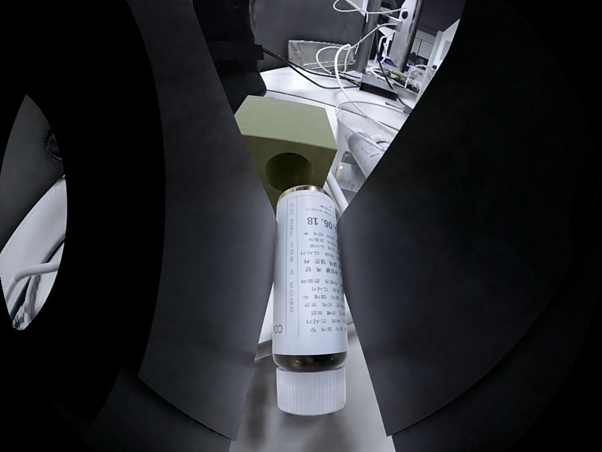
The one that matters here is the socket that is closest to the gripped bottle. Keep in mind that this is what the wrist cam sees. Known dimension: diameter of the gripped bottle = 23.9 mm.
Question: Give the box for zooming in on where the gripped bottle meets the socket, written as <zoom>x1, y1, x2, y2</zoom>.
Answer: <zoom>80, 92, 440, 452</zoom>
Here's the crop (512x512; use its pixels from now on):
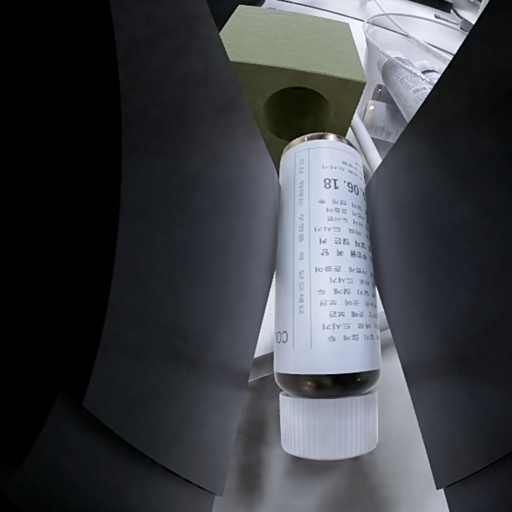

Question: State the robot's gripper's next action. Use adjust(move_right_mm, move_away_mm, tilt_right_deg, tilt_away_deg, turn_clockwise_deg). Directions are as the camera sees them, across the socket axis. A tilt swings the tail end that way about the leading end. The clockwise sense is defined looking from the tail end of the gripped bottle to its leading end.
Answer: adjust(-7.6, 0.2, 0, -7, 0)
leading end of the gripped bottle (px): (320, 156)
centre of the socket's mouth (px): (297, 116)
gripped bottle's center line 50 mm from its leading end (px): (326, 332)
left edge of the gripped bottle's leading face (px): (281, 156)
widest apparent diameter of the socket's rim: 71 px
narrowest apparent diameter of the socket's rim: 56 px
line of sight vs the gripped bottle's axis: 52°
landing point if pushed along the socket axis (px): (319, 115)
